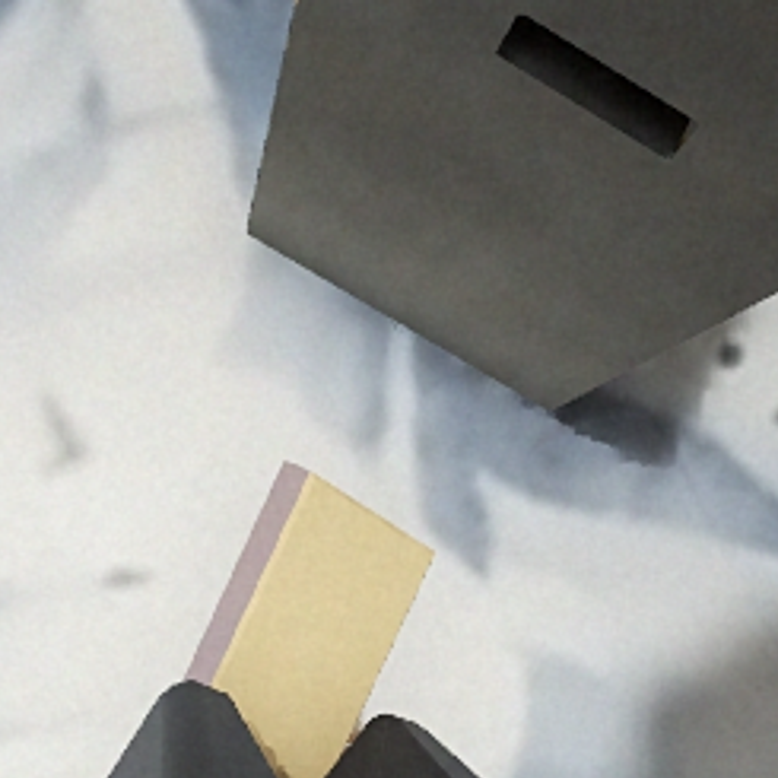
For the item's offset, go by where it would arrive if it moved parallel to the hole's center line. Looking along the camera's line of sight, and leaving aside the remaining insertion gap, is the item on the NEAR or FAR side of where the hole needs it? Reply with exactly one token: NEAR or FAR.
FAR
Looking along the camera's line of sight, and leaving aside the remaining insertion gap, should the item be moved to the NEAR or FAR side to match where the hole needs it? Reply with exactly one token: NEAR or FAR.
NEAR
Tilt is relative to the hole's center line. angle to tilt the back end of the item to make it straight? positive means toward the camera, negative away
+7°
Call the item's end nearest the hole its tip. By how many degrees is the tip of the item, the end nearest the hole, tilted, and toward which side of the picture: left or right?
4° to the left
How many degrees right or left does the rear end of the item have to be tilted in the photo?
4° left.
